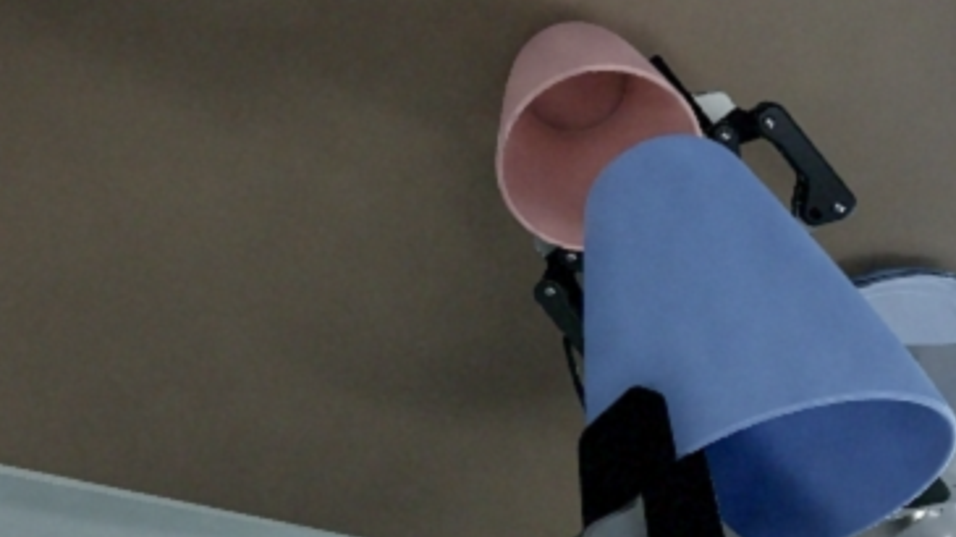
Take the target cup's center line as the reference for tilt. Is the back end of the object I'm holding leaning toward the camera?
No.
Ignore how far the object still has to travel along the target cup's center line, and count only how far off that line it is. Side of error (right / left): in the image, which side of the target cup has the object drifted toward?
Right
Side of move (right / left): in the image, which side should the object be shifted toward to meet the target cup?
Left
